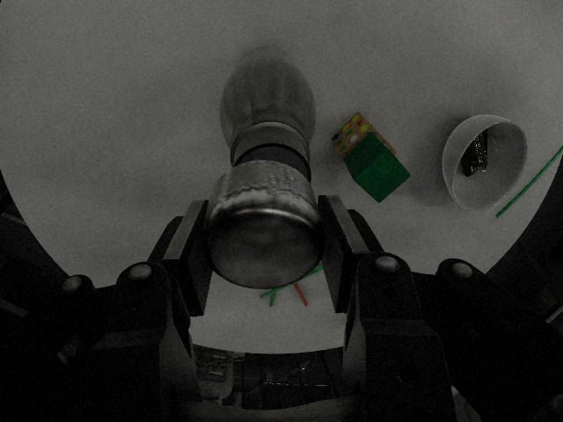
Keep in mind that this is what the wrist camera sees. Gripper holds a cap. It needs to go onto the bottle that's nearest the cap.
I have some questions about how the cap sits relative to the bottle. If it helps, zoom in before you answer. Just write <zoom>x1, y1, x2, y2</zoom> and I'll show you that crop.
<zoom>180, 110, 360, 290</zoom>
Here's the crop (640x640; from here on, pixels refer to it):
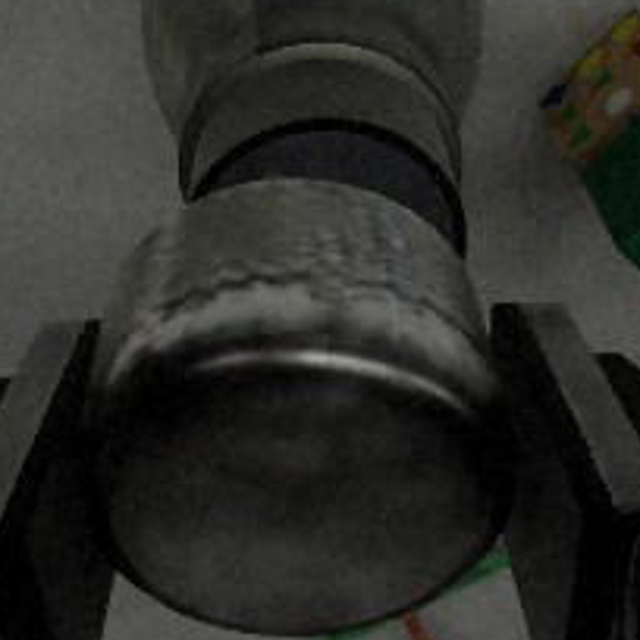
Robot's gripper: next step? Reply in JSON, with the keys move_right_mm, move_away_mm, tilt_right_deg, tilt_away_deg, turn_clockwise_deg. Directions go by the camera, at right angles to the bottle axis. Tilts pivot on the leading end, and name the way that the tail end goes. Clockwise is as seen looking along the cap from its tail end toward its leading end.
{"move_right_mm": 3.8, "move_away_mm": -3.9, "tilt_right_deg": 0, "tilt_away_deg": -1, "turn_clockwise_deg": 0}
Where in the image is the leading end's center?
(292, 335)
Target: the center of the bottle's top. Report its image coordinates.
(324, 248)
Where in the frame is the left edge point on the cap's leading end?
(109, 343)
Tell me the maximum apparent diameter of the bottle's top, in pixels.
285 px
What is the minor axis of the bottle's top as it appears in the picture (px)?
241 px
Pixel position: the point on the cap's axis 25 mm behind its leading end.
(296, 513)
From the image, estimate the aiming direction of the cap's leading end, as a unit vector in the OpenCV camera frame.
[-0.07, -0.63, 0.77]
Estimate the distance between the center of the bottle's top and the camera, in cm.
11.0 cm
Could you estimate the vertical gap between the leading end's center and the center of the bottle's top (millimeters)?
11 mm
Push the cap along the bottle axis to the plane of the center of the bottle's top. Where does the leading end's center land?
(292, 279)
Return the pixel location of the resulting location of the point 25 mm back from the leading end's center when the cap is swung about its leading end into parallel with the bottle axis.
(295, 510)
